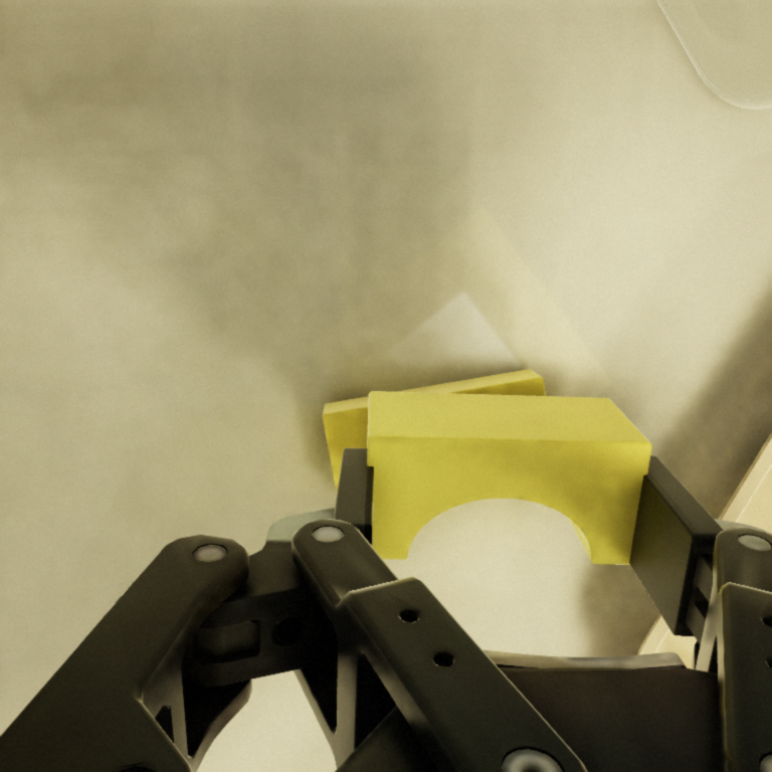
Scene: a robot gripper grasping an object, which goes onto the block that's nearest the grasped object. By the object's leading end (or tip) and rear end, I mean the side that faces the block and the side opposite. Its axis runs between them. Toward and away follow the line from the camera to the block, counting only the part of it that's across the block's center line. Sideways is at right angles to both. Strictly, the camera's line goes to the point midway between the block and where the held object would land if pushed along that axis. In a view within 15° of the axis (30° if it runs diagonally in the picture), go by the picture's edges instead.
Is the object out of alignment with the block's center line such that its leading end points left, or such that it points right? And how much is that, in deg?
Right, 5 deg

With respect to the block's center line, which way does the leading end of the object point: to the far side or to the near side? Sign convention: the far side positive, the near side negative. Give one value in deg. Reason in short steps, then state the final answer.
If it were straight, the object would be seen about 18° from end-on
It's seen about 25° from end-on
Its rear end leans 25 - 18 = 7° to the far side, so its leading end points to the near side
Answer: -7

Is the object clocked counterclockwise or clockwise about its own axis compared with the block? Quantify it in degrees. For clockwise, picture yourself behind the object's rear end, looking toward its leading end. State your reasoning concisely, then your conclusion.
Across its leading end, its midline runs from [367, 445] to [602, 451]
Matched to the block, that would run from [368, 466] to [603, 430]
So it's rolled about 11° clockwise
Answer: Clockwise, 11 deg

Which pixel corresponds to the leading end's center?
[485, 448]

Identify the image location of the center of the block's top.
[441, 448]

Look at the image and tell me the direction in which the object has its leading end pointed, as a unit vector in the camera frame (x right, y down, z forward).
[-0.02, -0.31, 0.95]

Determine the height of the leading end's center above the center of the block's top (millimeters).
11.8 mm

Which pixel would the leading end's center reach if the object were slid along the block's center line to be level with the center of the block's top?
[477, 436]

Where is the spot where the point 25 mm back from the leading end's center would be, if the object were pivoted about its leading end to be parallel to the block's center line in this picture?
[505, 479]
